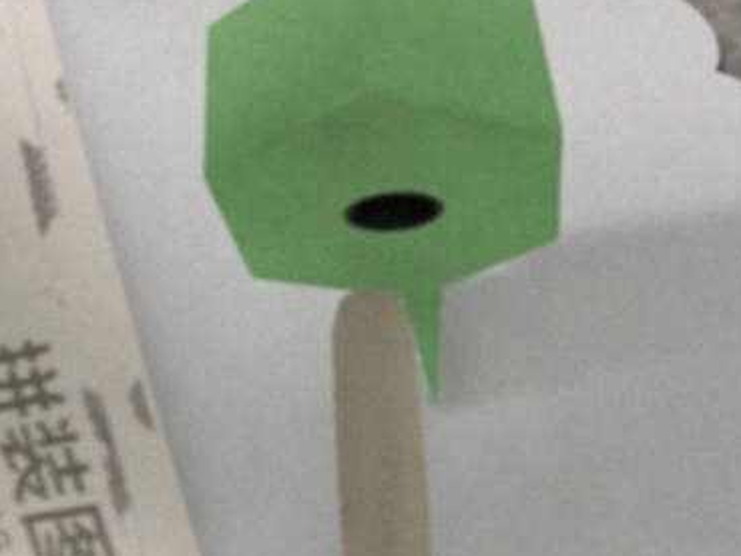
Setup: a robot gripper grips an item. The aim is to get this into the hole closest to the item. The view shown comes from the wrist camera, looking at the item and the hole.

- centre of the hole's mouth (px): [393, 212]
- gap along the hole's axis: 16 mm
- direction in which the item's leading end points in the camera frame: [-0.05, -0.89, 0.45]
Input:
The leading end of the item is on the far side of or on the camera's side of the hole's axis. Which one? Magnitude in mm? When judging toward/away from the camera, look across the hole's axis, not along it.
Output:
camera's side, 4 mm
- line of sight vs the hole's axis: 57.4°
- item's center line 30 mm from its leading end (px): [383, 496]
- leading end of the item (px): [369, 293]
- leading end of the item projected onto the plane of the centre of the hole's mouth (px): [362, 201]
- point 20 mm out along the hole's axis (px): [404, 329]
